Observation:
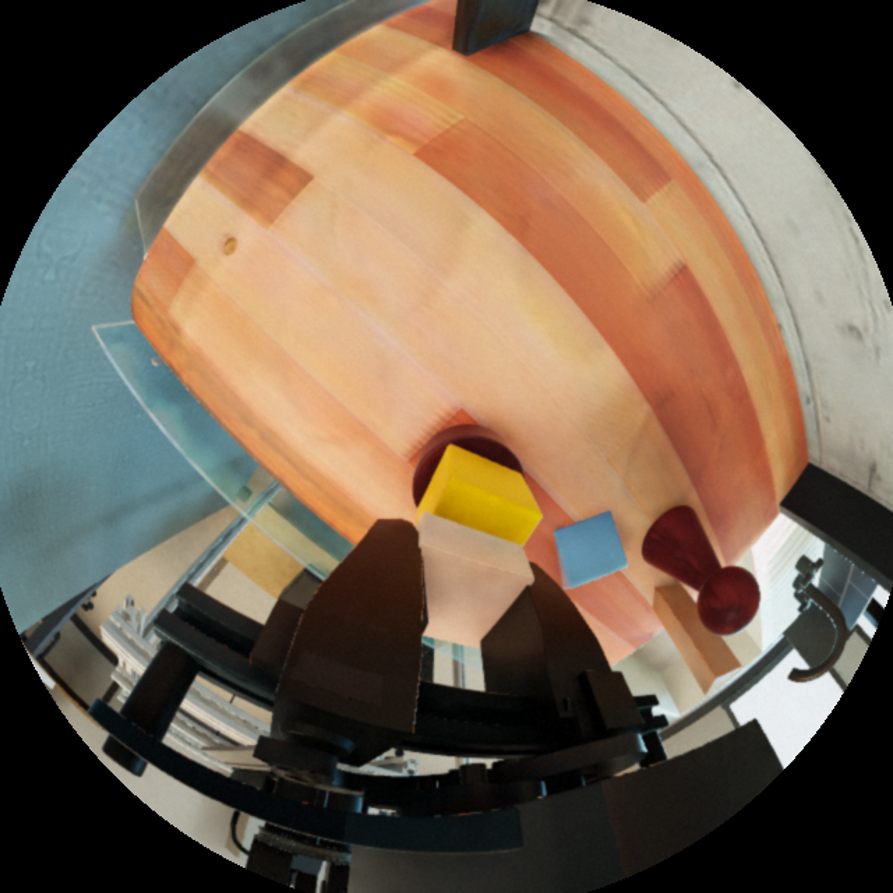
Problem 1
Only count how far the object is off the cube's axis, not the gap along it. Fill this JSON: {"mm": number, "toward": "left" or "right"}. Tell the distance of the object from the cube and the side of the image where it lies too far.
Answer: {"mm": 7.1, "toward": "left"}
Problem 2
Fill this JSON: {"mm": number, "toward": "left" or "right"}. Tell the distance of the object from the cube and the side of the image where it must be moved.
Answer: {"mm": 7.1, "toward": "right"}
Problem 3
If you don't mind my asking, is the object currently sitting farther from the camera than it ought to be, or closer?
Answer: farther
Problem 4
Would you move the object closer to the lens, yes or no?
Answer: Yes
